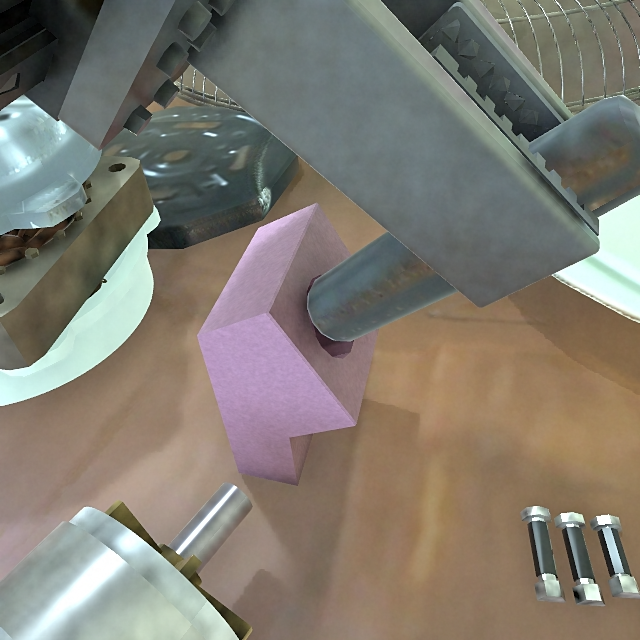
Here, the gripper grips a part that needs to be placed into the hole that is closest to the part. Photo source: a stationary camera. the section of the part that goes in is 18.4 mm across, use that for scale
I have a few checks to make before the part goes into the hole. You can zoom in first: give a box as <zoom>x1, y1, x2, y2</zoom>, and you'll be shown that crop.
<zoom>200, 170, 470, 440</zoom>
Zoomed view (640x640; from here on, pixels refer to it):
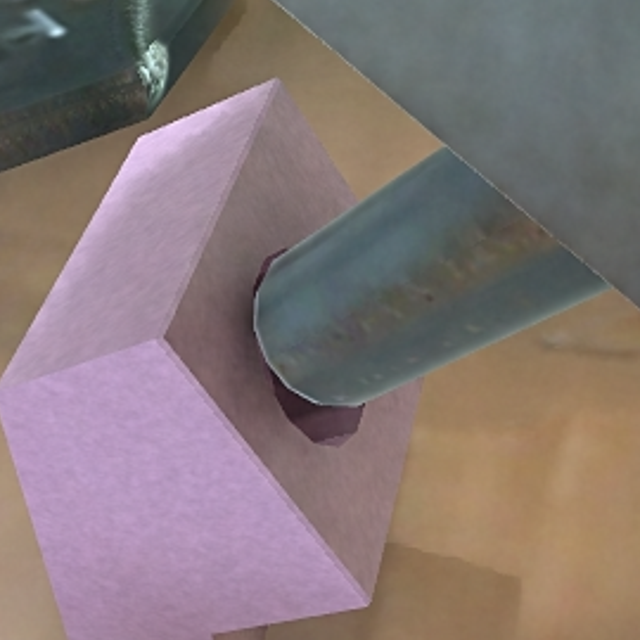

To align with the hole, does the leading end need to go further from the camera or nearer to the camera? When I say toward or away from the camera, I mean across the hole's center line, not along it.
Further

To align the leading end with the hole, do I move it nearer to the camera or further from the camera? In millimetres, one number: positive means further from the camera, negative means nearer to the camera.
4.2

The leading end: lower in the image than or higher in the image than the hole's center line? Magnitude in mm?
Higher, 1.1 mm

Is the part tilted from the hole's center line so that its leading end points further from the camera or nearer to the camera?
Further

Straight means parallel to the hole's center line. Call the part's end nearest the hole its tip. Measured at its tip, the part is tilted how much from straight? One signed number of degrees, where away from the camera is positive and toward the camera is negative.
+14°

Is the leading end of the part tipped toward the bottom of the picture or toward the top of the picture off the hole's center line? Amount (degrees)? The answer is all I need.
Down, 9 degrees
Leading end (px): (306, 338)
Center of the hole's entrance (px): (312, 347)
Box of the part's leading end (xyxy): [246, 269, 362, 408]
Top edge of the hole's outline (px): (282, 247)
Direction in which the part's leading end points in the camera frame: [-0.62, 0.35, 0.70]
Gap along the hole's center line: 1.9 mm
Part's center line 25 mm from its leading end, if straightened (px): (518, 272)
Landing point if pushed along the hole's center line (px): (291, 342)
